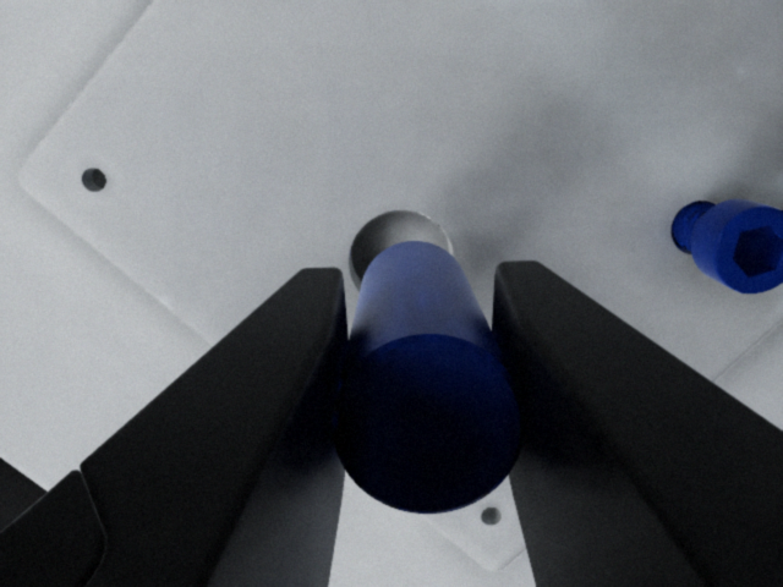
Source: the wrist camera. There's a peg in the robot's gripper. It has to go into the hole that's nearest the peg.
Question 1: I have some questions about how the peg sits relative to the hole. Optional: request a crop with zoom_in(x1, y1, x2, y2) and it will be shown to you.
zoom_in(170, 140, 570, 540)
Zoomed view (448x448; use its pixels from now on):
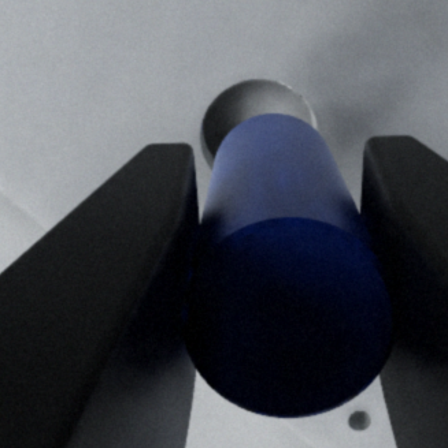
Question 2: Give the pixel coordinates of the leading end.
(273,171)
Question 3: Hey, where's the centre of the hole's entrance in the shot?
(259,137)
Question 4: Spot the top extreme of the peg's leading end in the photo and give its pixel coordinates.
(274,112)
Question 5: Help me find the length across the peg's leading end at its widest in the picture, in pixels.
120 px
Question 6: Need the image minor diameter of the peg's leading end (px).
116 px
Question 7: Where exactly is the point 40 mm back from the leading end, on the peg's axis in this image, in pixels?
(285,279)
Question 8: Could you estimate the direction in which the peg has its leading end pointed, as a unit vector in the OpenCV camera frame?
[0.01, -0.23, 0.97]
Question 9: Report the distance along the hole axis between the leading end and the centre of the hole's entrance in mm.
Can't tell exactly when looking along the axis: about 5 to 18 mm. A side view would help.
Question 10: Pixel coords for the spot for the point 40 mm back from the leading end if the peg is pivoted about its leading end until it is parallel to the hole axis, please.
(299,297)
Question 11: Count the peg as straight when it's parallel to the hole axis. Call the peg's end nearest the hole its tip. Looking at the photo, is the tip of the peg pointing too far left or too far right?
It's pointing too far right.
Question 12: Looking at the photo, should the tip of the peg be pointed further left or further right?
It should be pointed further left.
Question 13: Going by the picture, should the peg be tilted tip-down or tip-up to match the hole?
tip-up
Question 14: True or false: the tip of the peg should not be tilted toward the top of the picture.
False
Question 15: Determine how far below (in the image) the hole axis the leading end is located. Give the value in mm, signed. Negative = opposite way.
2.0
